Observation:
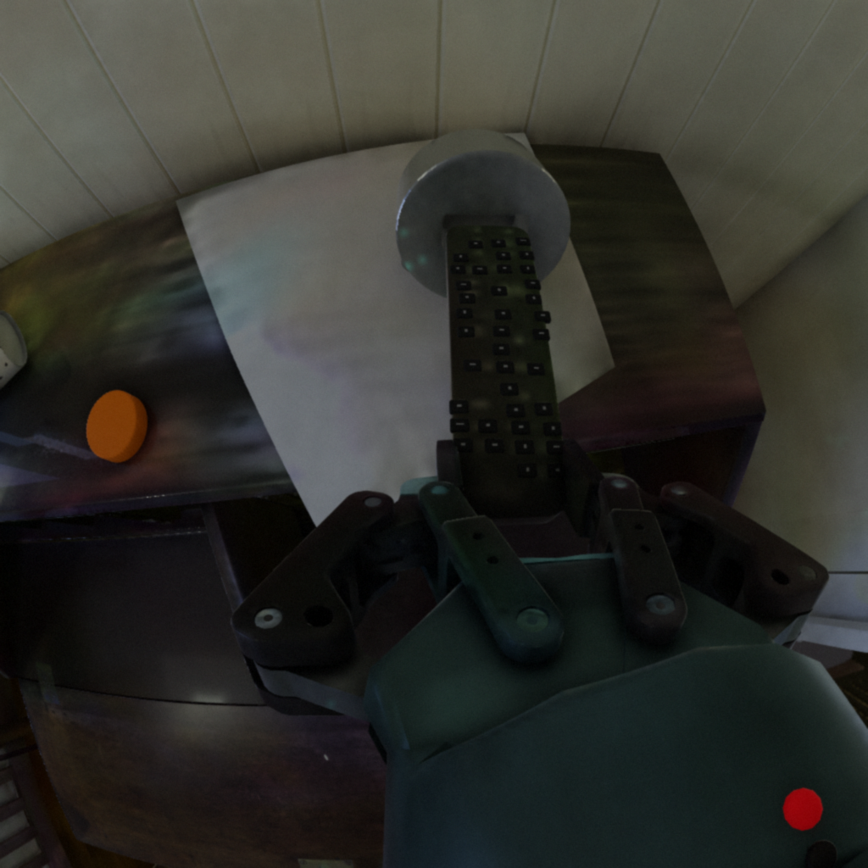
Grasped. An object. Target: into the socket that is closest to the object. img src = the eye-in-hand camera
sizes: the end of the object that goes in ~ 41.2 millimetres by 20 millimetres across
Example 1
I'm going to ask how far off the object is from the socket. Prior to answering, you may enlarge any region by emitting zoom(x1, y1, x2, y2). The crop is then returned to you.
zoom(290, 180, 660, 550)
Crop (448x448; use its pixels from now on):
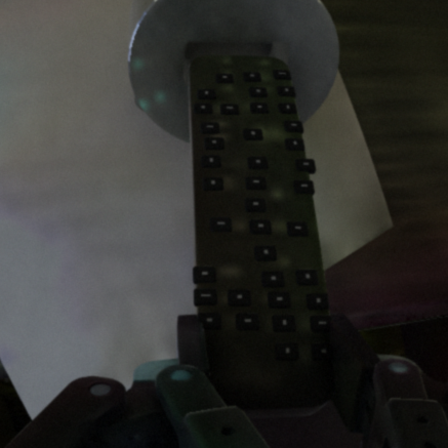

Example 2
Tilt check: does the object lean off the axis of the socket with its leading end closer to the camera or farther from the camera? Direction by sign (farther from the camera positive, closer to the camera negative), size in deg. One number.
-13.7

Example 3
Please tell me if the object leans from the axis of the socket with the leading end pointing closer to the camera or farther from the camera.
Closer

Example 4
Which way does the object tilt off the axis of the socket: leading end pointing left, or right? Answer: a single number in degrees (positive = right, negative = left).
+7.6

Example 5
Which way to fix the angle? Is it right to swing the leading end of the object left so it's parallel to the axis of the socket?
Yes

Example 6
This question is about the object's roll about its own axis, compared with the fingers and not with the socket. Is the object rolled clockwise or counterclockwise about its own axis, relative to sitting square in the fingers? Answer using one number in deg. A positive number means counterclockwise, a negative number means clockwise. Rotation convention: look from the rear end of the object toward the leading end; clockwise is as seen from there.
+1.1

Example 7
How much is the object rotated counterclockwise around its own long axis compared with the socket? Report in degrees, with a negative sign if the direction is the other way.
+0.7

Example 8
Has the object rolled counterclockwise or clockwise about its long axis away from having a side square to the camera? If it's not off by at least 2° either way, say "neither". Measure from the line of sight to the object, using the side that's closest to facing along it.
Clockwise

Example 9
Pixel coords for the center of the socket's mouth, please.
(236, 65)

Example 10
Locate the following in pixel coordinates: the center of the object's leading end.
(236, 69)

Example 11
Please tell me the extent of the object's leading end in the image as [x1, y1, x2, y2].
[195, 53, 278, 84]

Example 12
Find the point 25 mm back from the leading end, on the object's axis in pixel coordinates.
(241, 111)

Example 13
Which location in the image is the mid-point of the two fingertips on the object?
(259, 340)

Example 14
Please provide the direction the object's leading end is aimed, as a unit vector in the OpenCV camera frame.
[-0.01, -0.92, 0.38]

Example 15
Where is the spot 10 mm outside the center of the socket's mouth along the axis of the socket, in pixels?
(239, 76)

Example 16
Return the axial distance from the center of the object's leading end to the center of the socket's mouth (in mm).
4

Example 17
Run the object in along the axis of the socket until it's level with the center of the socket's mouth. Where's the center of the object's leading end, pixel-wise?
(235, 65)

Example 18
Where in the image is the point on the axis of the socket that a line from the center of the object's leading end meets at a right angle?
(237, 69)
